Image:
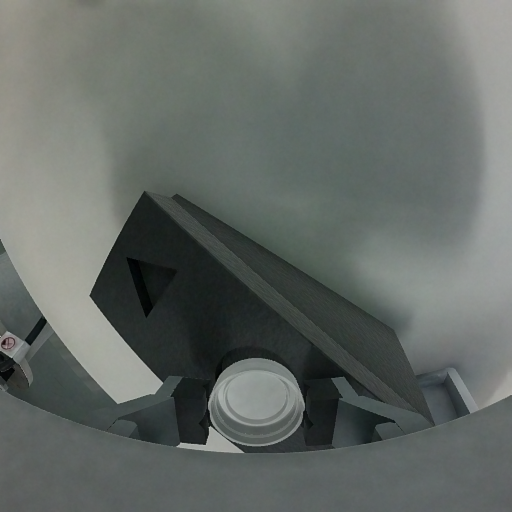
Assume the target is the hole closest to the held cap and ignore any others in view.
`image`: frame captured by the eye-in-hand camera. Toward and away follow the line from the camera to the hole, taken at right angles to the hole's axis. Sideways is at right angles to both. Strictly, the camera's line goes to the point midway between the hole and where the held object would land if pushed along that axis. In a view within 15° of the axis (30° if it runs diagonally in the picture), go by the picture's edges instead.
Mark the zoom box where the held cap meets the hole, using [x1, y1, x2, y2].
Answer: [170, 300, 350, 480]
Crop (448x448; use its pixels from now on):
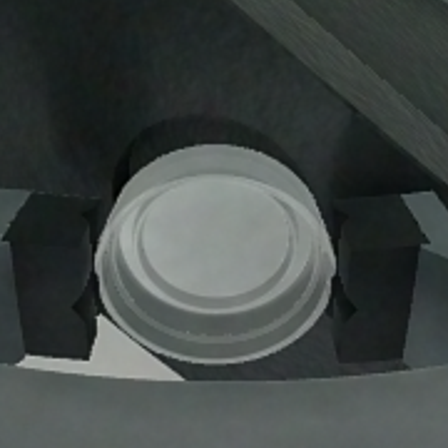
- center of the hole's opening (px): [209, 209]
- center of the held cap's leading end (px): [215, 236]
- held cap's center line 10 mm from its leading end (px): [215, 271]
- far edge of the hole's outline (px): [173, 277]
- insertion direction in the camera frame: [0.27, -0.05, 0.96]
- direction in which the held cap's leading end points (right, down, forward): [0.01, 0.00, 1.00]
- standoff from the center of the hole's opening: 4.3 mm
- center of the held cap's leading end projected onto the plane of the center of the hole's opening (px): [223, 221]
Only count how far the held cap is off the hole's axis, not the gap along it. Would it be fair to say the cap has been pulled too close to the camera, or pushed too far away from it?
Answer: pushed
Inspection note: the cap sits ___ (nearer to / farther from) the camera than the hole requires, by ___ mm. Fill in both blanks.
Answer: Farther from, 1.0 mm
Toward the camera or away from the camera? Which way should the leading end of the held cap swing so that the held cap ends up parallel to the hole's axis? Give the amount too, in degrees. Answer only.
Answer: toward, 9°
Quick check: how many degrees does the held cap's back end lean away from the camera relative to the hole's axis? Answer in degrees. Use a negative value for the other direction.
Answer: -9
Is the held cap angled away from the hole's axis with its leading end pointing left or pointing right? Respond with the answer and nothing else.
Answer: left
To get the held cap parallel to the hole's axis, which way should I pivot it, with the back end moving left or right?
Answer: left
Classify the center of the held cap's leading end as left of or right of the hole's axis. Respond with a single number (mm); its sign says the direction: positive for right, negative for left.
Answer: 2.7
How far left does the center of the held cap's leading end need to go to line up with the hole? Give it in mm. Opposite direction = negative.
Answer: 2.7
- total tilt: 15°
